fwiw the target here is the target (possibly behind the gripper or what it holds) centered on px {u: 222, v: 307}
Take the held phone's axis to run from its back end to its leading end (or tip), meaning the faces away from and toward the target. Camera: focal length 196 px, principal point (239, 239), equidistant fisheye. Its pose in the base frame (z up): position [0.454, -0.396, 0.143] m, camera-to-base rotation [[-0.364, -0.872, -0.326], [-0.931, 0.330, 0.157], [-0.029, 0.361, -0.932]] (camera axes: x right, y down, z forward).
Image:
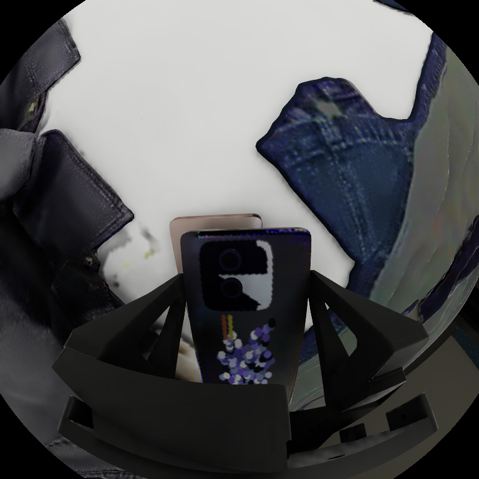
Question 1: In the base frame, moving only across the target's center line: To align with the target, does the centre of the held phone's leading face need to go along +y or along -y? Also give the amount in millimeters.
+y, 21.2 mm

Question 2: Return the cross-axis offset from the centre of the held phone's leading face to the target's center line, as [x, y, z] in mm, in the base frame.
[7.0, 21.2, 0.0]

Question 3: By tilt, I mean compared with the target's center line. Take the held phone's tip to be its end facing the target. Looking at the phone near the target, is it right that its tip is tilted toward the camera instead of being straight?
No

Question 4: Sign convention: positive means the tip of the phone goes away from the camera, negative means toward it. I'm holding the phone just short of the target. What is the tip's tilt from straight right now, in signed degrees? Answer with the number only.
13

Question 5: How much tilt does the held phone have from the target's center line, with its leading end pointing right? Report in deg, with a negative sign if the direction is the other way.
1

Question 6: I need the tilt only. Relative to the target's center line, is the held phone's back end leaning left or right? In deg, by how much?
Left, 1 degree

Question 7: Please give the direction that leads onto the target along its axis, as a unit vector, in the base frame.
[0.00, 0.00, -1.00]

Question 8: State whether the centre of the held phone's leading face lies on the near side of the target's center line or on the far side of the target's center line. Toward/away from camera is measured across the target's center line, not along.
Near side

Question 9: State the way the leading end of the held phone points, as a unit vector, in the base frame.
[-0.21, 0.07, -0.98]

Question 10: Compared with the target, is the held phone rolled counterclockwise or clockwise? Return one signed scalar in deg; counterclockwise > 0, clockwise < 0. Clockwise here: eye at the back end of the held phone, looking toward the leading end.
0

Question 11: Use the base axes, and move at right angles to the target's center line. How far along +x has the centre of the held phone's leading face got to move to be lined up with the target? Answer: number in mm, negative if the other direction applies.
7.0
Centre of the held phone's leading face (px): (248, 340)
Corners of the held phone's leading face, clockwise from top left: (183, 230), (307, 226), (289, 399), (208, 400)
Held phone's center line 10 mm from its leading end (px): (248, 349)
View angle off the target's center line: 42 degrees
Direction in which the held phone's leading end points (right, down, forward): [0.03, -0.15, 0.99]
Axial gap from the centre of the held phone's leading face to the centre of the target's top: 38.5 mm
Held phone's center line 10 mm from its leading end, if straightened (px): (248, 351)
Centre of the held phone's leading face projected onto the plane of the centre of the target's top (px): (247, 307)
